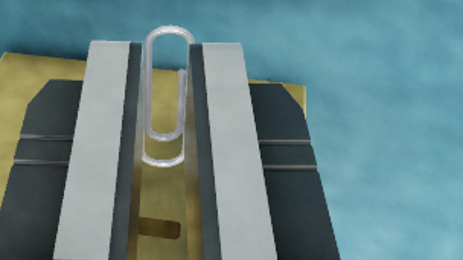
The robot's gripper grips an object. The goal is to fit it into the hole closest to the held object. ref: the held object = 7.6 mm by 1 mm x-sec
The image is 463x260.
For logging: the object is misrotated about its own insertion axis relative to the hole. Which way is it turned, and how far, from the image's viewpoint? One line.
counterclockwise 9 degrees

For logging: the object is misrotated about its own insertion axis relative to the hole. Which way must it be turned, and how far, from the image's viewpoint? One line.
clockwise 9 degrees

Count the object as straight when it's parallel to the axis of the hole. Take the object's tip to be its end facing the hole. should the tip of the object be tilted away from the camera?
no

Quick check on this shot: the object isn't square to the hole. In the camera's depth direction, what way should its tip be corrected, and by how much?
Toward the camera, 10°

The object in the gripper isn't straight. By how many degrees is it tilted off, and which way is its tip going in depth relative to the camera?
10°, tip away from the camera

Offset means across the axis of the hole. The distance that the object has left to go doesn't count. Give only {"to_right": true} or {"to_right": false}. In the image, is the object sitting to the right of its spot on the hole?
{"to_right": true}

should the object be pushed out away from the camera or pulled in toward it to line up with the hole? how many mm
pulled in toward the camera, 2 mm

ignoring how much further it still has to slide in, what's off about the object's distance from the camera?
it's too far
